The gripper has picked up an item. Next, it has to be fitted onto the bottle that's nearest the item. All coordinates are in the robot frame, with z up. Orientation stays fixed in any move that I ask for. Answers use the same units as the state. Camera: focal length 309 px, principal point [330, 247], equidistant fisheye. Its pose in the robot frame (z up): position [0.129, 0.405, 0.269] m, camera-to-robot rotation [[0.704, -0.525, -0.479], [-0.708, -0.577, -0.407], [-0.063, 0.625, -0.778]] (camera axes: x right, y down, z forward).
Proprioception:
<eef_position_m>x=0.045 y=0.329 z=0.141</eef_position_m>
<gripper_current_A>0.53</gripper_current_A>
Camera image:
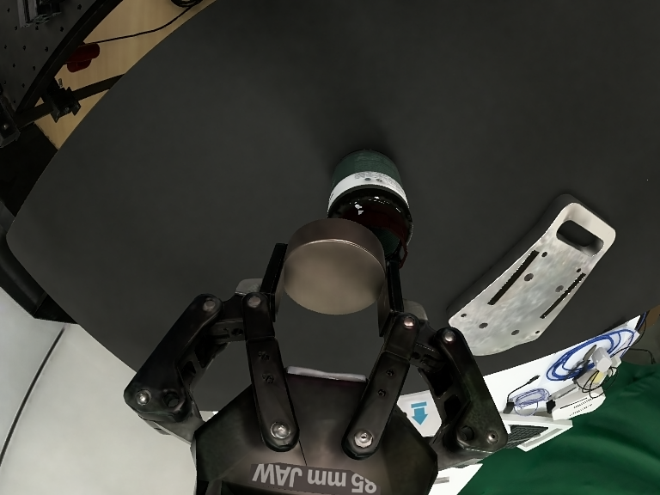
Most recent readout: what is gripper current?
0.53 A

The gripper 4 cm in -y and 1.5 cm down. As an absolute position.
x=0.045 y=0.289 z=0.126

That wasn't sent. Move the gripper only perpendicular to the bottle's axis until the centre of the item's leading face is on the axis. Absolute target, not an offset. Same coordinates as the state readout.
x=0.048 y=0.300 z=0.141
